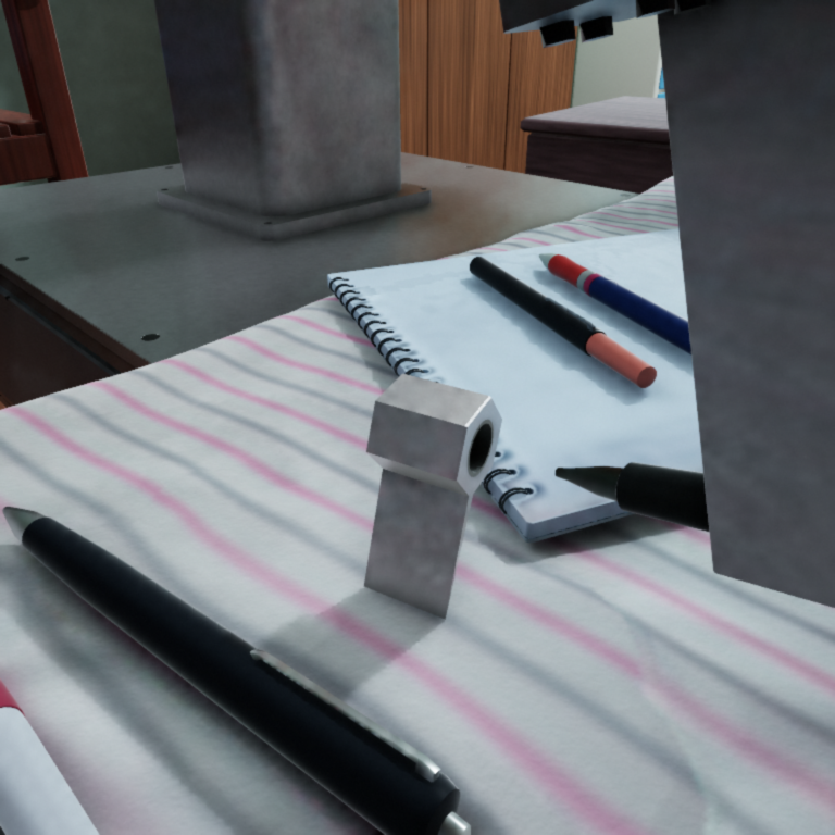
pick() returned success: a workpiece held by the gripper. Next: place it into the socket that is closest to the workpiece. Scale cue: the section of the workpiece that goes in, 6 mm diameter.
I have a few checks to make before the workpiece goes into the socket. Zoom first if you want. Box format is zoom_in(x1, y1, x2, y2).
zoom_in(340, 300, 670, 630)
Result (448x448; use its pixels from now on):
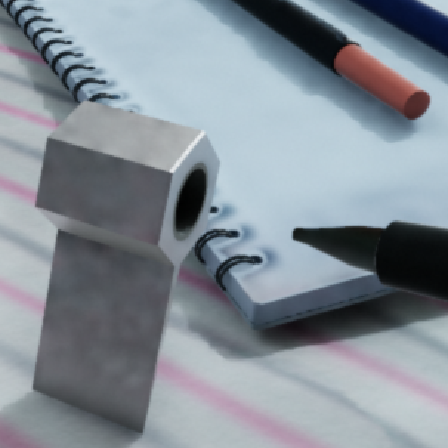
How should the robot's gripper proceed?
Swing the workpiece's back end 4° toward the bottom of the picture and 20° to the far side, pivoting on its leading end. Then push it straight in.
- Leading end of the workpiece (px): [295, 234]
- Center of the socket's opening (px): [190, 201]
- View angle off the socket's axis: 70°
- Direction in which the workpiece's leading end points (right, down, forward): [-0.69, -0.11, 0.72]
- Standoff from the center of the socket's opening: 17.6 mm
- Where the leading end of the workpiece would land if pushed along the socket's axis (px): [190, 203]
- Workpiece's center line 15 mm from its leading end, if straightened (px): [394, 263]
